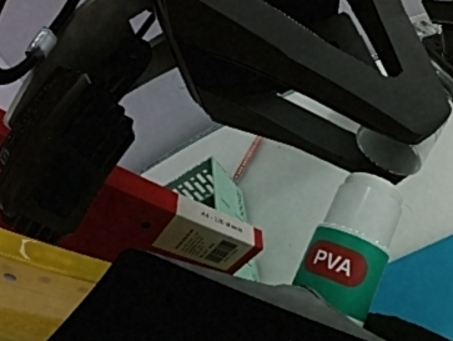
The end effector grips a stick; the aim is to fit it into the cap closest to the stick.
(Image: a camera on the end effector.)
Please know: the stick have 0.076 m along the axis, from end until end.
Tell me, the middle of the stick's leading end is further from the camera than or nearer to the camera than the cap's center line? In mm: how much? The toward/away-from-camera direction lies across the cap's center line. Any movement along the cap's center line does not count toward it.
1.9 mm further

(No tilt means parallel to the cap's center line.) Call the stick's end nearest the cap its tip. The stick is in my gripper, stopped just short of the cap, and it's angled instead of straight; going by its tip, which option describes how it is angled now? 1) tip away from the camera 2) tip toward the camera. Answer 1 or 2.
2

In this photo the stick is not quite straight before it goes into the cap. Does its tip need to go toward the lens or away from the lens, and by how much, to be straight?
Away from the lens, 3°
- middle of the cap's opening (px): (387,151)
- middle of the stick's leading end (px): (375,187)
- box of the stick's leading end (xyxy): [347, 170, 404, 202]
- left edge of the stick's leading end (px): (347,174)
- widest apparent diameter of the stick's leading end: 61 px
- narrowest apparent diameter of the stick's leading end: 23 px
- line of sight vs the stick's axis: 67°
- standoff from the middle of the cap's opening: 10.0 mm
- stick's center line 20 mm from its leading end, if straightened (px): (335,251)
